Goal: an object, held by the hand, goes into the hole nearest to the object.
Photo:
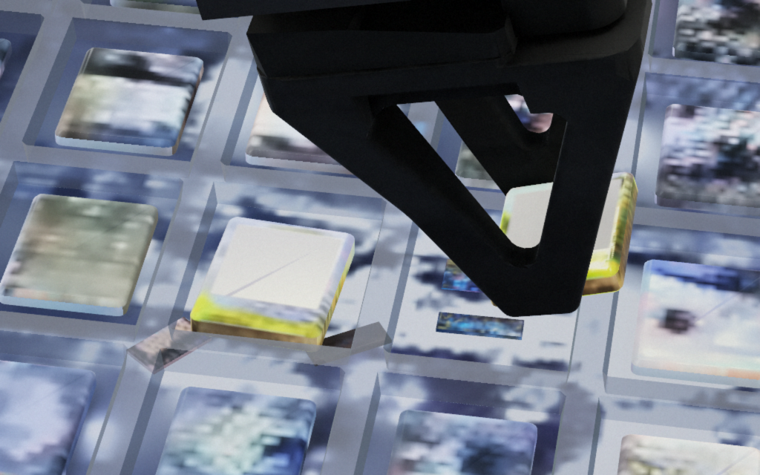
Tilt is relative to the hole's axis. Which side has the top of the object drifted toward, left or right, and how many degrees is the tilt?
Left, 18°
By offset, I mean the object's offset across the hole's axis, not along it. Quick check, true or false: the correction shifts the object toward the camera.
False
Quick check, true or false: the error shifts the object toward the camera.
True
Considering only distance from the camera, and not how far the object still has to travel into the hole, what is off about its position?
It is too close to the camera
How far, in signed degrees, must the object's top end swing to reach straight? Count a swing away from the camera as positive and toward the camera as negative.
-2°
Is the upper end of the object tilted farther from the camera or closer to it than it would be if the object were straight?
farther
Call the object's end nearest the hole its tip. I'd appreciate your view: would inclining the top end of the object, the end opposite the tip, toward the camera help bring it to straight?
Yes
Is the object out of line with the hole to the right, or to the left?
right
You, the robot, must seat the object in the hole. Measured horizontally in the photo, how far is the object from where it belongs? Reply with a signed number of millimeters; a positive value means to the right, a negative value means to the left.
+14.6 mm
